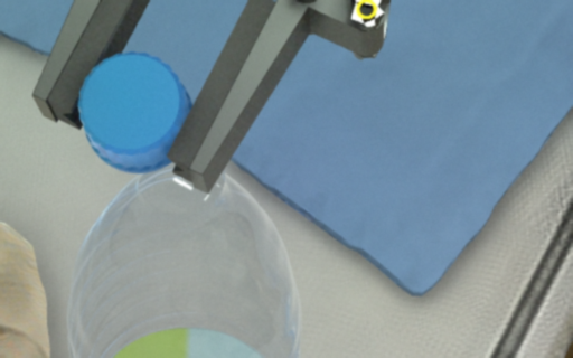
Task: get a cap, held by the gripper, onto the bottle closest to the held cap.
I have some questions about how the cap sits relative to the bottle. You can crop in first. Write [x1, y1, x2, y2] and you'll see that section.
[0, 0, 310, 310]
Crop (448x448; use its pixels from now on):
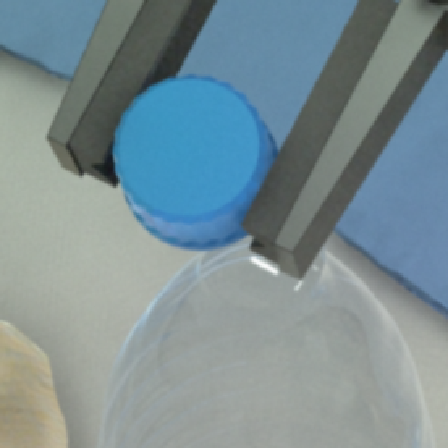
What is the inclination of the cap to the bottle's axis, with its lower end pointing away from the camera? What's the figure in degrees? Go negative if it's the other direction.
15.8
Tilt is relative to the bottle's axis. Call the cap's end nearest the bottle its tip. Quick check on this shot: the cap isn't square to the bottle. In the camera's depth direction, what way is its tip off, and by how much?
Away from the camera, 15.8°
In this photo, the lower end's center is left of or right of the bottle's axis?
Left
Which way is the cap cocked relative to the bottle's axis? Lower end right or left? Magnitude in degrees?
6.0° right
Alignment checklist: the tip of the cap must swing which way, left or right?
left
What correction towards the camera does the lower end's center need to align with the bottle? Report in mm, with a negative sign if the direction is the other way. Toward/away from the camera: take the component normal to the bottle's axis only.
14.3
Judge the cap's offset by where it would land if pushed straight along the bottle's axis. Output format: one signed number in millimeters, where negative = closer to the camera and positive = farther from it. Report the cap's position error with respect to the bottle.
14.3
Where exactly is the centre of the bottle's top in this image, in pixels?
(262,252)
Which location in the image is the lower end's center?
(202,173)
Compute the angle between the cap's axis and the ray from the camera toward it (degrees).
16.5
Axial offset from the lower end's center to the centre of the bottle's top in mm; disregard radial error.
8.5 mm
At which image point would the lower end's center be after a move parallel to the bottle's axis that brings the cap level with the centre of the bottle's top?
(203,194)
